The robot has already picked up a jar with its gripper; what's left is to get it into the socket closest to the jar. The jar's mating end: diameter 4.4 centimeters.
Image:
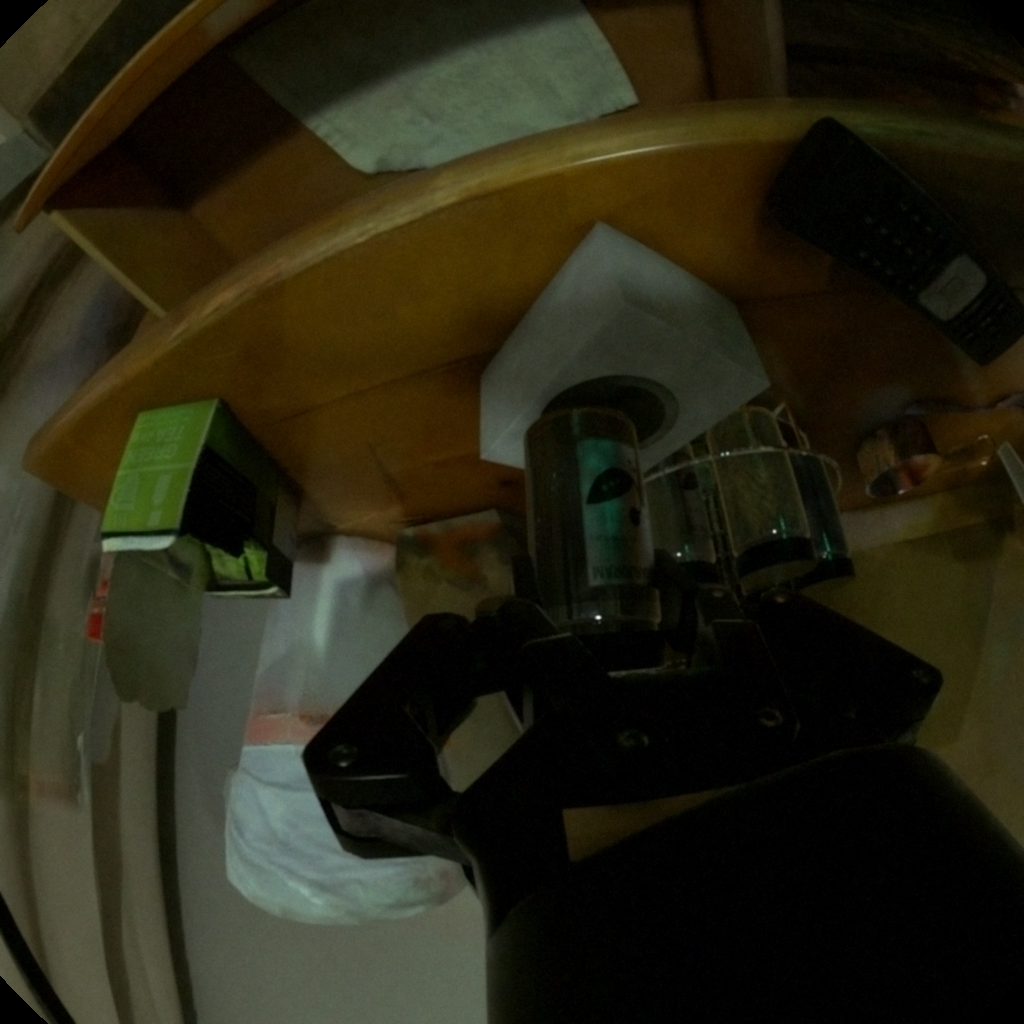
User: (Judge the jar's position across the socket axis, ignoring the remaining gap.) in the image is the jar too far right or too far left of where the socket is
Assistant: too far left

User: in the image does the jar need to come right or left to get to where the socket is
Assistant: right

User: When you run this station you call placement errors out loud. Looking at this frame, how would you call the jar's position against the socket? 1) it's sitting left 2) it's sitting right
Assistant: 1

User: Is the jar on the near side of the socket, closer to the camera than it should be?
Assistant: Yes

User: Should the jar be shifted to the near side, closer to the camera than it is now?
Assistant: No

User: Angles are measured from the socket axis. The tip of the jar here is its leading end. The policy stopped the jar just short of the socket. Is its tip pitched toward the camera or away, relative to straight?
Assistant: Its tip is pitched toward the camera.

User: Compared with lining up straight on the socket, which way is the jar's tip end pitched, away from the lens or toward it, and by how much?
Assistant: Toward the lens, 4°
